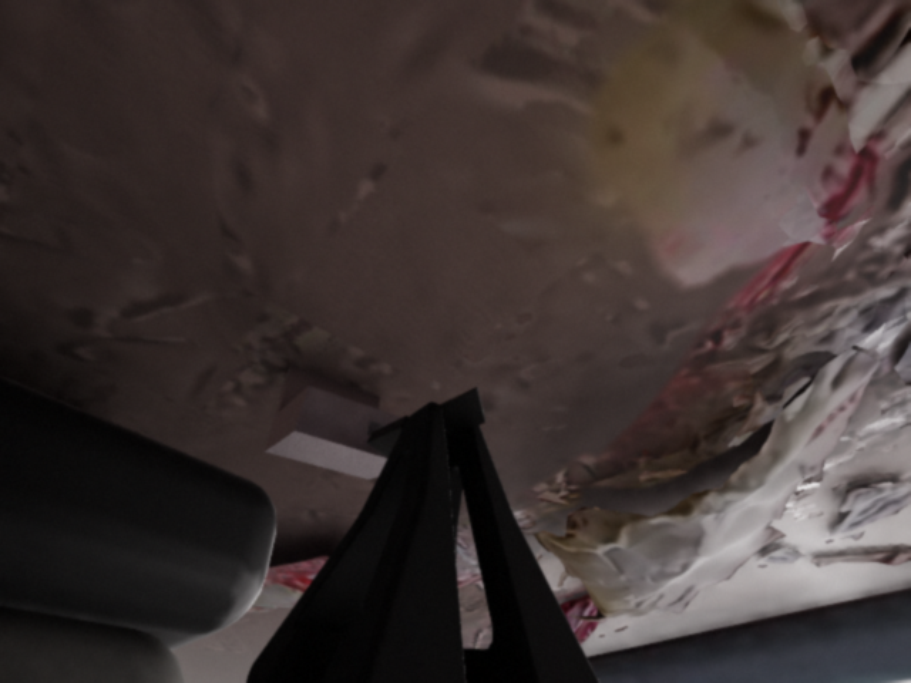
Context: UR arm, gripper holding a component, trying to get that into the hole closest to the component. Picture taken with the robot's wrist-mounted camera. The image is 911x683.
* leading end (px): (382, 447)
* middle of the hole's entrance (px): (385, 432)
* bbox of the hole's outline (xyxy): [366, 420, 402, 445]
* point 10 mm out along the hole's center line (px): (396, 428)
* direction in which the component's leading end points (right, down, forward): [-0.55, 0.36, 0.76]
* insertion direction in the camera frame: [-0.56, 0.35, 0.75]
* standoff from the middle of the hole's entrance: 6.4 mm
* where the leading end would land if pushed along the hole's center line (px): (375, 450)
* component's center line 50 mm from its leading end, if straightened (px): (454, 420)
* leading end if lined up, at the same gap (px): (392, 429)
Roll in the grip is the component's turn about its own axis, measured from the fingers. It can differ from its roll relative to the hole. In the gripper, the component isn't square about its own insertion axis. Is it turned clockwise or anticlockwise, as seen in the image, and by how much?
clockwise, 15°
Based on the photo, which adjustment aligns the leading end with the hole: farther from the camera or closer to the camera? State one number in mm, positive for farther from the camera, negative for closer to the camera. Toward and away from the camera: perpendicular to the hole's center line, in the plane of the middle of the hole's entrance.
+6.5
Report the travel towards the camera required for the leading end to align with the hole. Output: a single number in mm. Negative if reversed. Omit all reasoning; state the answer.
-6.5
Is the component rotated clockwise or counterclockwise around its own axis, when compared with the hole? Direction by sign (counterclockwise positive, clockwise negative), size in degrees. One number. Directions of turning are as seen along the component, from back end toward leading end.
-17
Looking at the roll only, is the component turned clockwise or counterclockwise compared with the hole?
clockwise
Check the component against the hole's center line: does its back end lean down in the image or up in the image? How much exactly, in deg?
up, 1°
